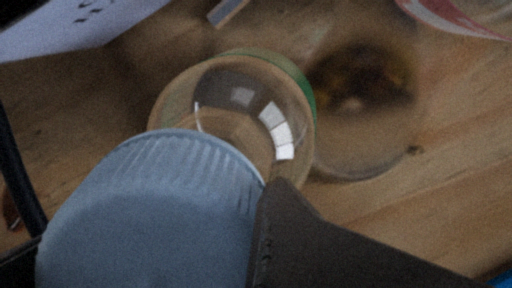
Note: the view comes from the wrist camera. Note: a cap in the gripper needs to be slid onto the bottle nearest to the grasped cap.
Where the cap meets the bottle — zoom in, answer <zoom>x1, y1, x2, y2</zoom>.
<zoom>30, 8, 310, 288</zoom>
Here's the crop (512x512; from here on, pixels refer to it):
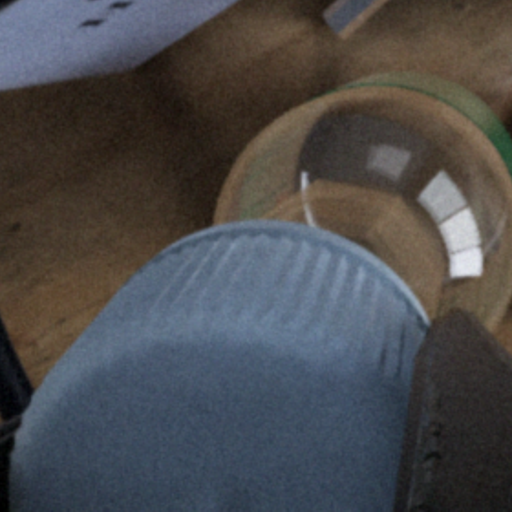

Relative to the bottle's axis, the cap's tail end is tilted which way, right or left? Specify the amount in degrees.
Right, 4 degrees

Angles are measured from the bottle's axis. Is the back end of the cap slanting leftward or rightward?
It slants rightward.

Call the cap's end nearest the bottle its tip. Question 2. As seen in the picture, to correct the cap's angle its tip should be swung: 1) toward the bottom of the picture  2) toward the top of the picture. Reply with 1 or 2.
1

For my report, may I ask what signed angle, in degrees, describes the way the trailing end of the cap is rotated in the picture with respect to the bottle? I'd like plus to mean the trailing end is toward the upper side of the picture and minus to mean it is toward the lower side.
-3°
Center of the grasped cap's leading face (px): (271, 388)
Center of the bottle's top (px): (308, 329)
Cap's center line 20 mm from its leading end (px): (229, 499)

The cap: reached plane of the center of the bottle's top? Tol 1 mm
No
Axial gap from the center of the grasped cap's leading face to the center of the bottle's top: 18.0 mm
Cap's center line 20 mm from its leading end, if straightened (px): (208, 484)
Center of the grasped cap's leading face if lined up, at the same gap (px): (270, 387)
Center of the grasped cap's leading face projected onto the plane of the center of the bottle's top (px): (309, 330)
